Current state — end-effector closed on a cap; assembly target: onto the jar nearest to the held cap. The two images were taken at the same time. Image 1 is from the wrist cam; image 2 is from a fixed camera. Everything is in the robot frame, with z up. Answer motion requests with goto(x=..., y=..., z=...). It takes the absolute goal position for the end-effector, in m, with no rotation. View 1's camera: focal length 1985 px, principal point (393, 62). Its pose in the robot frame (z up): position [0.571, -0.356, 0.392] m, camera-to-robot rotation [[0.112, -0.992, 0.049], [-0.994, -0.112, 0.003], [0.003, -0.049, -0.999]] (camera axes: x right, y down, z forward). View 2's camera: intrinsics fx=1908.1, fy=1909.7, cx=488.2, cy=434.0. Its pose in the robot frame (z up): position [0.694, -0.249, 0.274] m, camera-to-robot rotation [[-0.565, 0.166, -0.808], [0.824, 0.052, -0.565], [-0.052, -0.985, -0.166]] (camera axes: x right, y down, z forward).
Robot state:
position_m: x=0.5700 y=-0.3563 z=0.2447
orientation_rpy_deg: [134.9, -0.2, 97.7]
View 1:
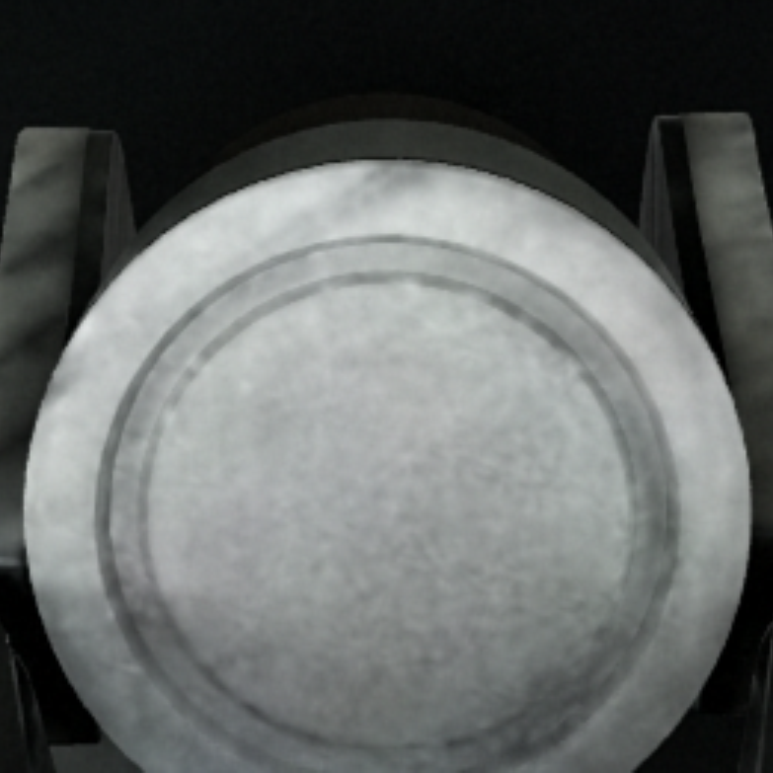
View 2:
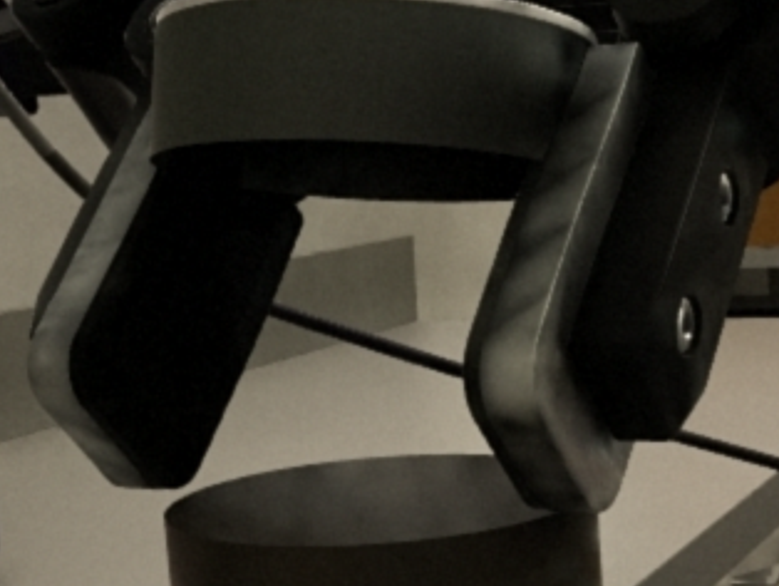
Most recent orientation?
[134.9, -0.2, 97.7]
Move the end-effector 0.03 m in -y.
goto(x=0.5700, y=-0.3863, z=0.2447)
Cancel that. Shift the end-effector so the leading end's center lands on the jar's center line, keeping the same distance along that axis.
goto(x=0.5724, y=-0.3557, z=0.2447)
